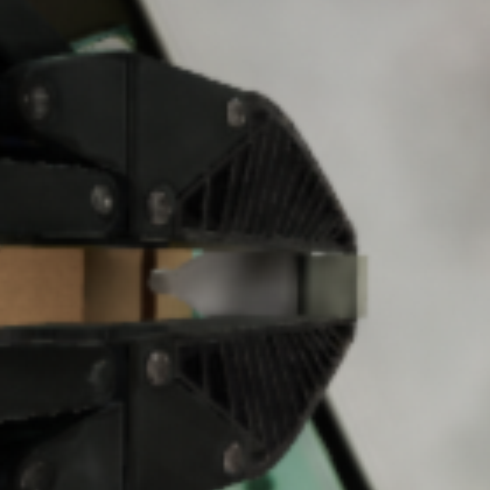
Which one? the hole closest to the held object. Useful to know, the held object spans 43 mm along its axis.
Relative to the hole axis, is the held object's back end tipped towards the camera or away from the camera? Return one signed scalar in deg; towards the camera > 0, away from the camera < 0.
+22
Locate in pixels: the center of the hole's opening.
(148, 290)
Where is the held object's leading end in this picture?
(156, 281)
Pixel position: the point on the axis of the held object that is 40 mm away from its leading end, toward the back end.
(347, 286)
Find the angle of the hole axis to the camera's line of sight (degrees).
77 degrees
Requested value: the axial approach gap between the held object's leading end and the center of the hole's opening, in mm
3.6 mm
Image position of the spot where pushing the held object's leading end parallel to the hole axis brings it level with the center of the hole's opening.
(136, 281)
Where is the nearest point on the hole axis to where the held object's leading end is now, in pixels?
(167, 290)
